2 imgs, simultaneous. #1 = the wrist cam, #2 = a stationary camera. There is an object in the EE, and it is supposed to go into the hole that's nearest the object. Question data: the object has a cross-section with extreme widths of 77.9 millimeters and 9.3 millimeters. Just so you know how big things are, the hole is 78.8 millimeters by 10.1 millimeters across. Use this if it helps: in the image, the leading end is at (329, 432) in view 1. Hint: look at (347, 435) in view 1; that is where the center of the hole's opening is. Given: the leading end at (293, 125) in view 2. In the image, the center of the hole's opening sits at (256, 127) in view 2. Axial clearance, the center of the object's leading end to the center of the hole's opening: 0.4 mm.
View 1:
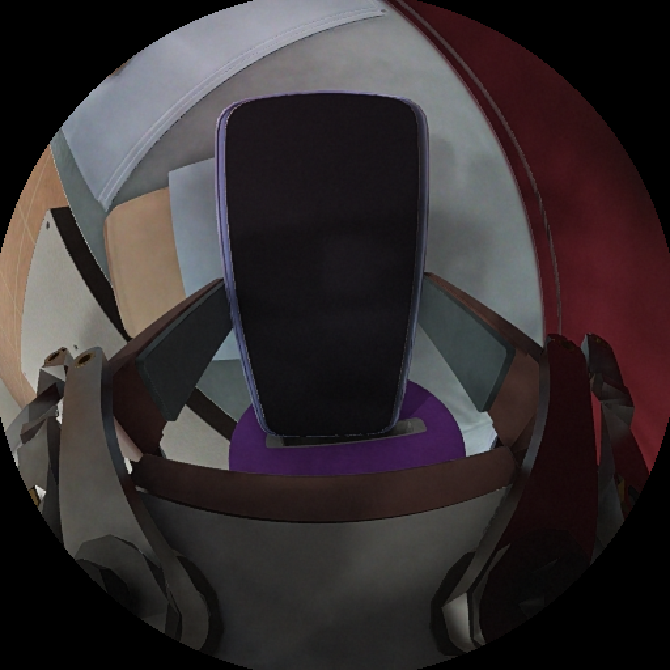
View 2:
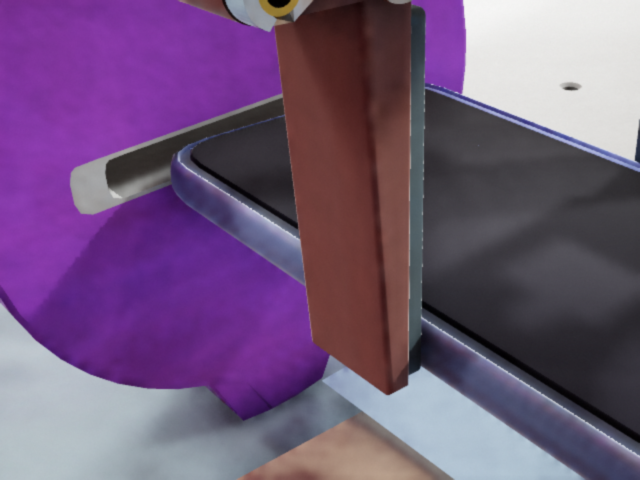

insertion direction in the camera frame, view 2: [-0.61, -0.38, 0.70]
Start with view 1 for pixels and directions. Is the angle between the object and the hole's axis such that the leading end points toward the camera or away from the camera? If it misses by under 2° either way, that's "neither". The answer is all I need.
neither
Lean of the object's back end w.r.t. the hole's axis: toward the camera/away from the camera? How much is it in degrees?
toward, 0.5°
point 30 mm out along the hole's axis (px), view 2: (335, 168)
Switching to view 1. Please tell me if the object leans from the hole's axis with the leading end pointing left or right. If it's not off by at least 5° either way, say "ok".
ok
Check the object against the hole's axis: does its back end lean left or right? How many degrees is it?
right, 0.8°
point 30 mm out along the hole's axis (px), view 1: (348, 397)
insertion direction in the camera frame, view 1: [0.02, 0.89, 0.46]
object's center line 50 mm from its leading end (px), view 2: (434, 196)
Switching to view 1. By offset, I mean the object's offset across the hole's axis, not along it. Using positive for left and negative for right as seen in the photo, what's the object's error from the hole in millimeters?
+10.8 mm
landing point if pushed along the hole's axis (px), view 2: (292, 125)
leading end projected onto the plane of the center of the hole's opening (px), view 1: (329, 432)
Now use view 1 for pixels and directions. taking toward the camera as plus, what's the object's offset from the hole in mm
-1.9 mm
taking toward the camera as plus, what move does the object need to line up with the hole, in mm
+1.9 mm
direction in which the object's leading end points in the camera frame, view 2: [-0.60, -0.37, 0.71]
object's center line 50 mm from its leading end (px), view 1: (326, 362)
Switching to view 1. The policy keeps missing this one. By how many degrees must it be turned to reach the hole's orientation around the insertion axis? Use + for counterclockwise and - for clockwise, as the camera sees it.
3.2°
